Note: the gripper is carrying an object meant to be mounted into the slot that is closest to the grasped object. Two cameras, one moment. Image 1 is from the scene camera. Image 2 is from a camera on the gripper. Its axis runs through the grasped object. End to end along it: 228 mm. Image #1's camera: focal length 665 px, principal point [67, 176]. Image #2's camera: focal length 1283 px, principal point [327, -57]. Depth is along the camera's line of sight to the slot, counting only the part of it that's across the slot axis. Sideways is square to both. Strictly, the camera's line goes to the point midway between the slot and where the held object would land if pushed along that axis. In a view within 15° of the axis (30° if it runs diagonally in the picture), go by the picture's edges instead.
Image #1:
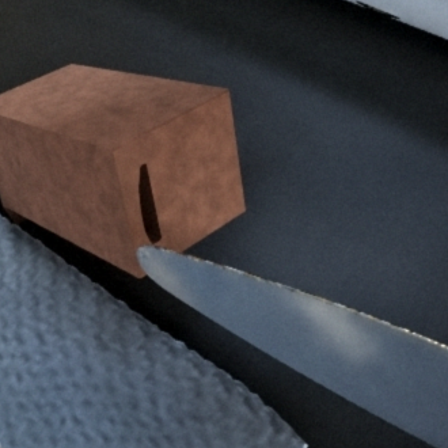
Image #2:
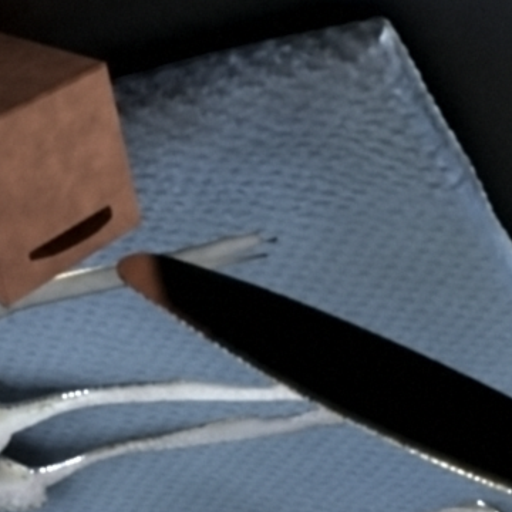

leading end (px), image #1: [138, 256]
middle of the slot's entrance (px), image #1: [147, 205]
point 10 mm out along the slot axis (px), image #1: [181, 219]
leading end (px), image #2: [122, 259]
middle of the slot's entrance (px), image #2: [72, 237]
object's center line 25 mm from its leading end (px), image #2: [212, 302]
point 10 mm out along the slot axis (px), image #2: [106, 252]
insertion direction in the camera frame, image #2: [-0.73, -0.11, 0.68]
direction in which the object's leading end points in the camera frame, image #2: [-0.72, -0.13, 0.68]
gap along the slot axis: 3.7 mm
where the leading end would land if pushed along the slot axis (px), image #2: [110, 253]
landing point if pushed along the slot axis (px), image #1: [126, 250]
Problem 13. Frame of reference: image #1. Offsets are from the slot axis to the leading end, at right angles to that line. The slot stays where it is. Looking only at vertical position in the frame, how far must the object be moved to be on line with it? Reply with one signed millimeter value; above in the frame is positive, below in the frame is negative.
+10.2 mm
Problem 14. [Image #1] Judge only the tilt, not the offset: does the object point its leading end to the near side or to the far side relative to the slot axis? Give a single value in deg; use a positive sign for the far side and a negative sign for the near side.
+1.2
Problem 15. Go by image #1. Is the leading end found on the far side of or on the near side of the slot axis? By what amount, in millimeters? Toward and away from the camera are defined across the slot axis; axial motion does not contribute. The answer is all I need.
0.3 mm to the near side
